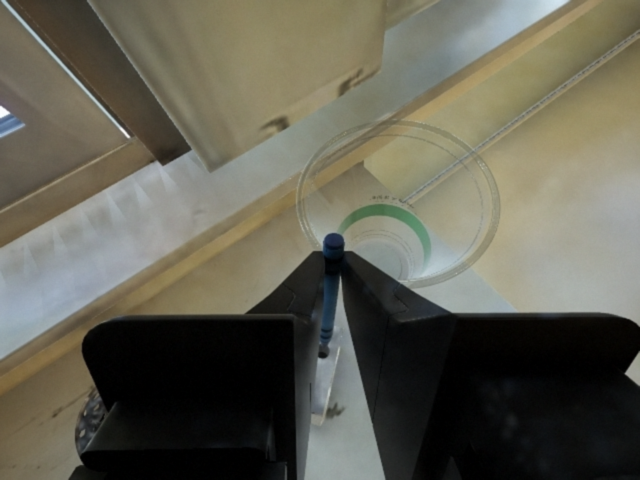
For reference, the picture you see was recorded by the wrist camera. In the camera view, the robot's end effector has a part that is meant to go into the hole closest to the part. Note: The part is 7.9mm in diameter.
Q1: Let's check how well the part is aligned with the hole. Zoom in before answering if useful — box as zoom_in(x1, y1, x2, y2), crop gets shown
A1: zoom_in(280, 300, 380, 400)
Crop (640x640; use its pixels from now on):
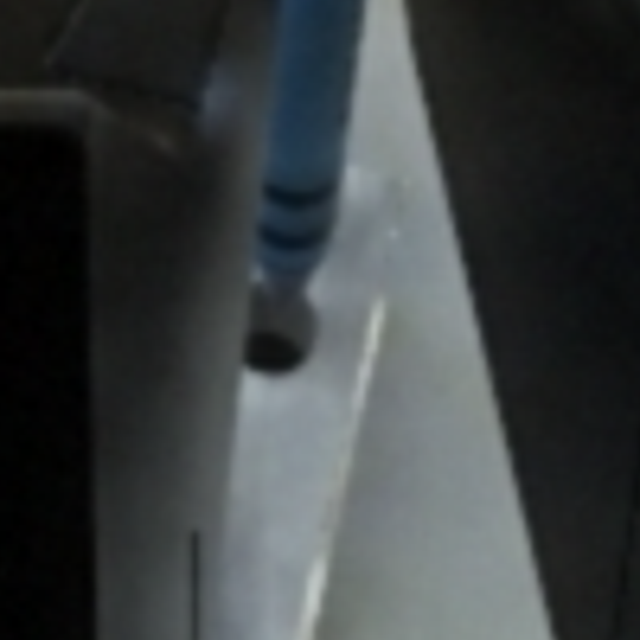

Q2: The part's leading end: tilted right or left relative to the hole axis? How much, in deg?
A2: 1 degree right

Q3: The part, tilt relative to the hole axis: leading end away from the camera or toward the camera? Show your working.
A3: Leading end at (284, 290)
30 mm back along its center line: (300, 117)
If it were straight, that would be at (305, 142)
The difference has a component of 24.2 px away from the camera
At about 12.03 px/mm, that's 24.2 / 12.03 = 2.0 mm
Its rear end leans asin(2.0 / 30) = 4° that way, so its leading end points toward the camera
Answer: Toward

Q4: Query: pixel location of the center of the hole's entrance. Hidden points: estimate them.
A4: (271, 326)

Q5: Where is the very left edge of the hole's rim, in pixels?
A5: (224, 318)

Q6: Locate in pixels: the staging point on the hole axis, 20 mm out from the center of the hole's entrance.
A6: (283, 239)

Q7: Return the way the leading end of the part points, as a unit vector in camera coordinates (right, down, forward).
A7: [-0.03, 0.71, 0.70]

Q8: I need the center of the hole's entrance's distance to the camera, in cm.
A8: 18.0 cm

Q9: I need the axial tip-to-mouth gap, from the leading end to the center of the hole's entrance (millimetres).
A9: 7.2
